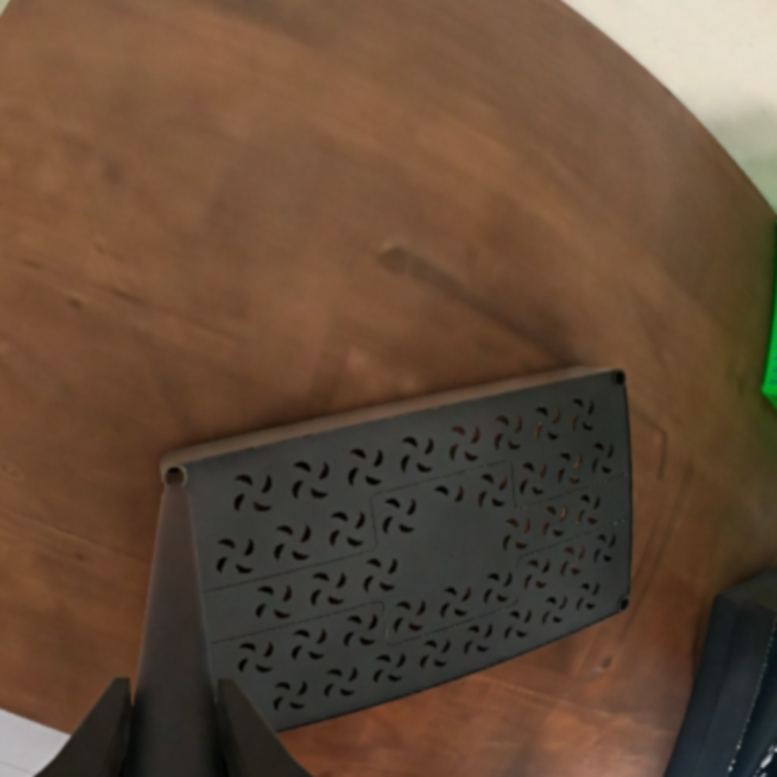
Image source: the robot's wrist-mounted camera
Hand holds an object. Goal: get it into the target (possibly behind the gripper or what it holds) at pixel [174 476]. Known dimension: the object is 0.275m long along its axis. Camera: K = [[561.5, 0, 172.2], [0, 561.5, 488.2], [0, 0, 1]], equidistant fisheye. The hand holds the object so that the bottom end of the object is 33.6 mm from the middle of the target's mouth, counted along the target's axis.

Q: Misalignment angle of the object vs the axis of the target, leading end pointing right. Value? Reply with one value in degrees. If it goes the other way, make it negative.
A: 1
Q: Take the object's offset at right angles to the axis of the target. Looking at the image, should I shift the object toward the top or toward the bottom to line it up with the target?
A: Shift it toward the top of the image.
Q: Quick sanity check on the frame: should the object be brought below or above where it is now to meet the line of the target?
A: Above
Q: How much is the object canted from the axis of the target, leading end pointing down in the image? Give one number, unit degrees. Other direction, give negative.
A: 1
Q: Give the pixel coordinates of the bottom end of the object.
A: [175, 493]
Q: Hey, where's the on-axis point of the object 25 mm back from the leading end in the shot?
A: [175, 501]
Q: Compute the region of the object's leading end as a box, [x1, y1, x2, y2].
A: [165, 482, 186, 503]
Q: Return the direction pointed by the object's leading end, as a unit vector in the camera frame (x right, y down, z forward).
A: [0.01, -0.17, 0.99]
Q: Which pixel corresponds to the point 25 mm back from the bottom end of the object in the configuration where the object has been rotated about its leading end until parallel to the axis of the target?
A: [176, 502]
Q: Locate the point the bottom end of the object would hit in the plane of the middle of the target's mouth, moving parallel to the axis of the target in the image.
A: [174, 483]
